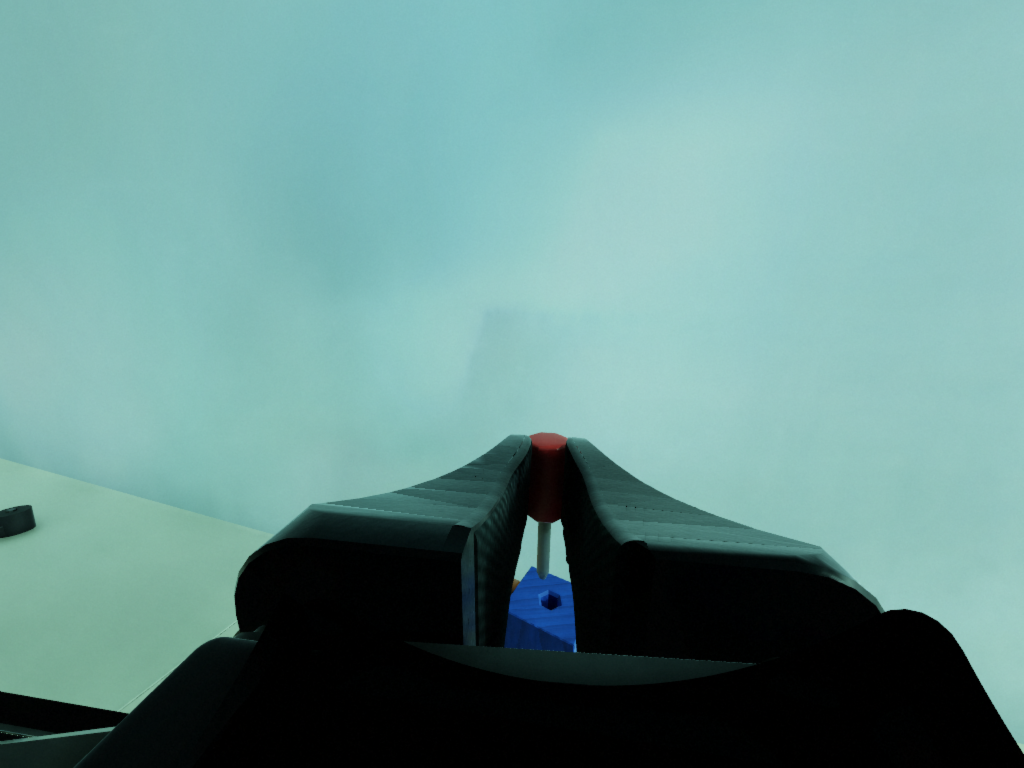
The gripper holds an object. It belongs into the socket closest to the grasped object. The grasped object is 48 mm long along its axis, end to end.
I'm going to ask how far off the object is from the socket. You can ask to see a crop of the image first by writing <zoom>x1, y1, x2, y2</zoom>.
<zoom>460, 500, 600, 640</zoom>
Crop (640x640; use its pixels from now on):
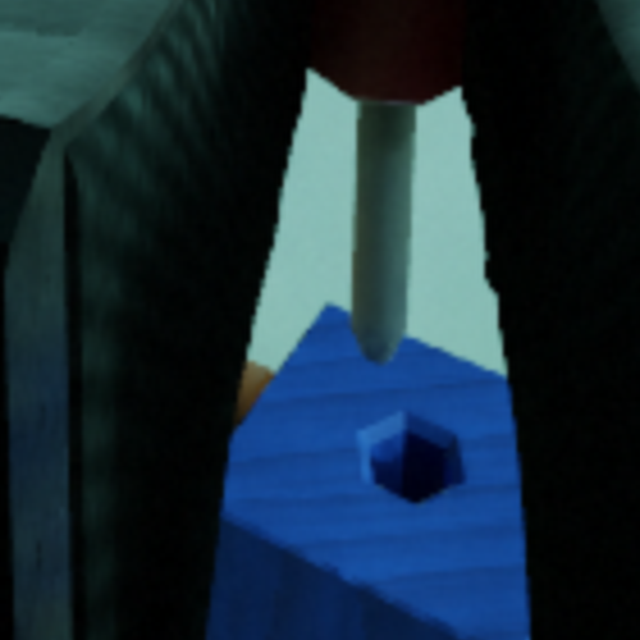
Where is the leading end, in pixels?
(377, 354)
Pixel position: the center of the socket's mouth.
(411, 456)
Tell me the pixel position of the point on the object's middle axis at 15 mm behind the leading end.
(384, 169)
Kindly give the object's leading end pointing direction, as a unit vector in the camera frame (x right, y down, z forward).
[-0.01, 0.98, 0.20]
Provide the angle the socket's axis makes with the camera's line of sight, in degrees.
48°
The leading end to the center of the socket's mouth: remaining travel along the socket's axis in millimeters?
6 mm
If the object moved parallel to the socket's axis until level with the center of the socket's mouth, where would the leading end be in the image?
(373, 433)
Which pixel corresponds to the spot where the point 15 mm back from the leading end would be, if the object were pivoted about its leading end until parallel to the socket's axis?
(386, 164)
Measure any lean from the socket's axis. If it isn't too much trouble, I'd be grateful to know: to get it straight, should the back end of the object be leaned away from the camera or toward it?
Away
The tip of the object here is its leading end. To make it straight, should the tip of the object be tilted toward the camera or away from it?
The tip should be tilted 2° toward the camera.
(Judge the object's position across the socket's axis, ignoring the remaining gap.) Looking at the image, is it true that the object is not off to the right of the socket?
Yes
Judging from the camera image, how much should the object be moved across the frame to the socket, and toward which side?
3 mm toward the right
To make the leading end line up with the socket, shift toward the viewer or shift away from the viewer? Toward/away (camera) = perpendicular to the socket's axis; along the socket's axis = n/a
Toward
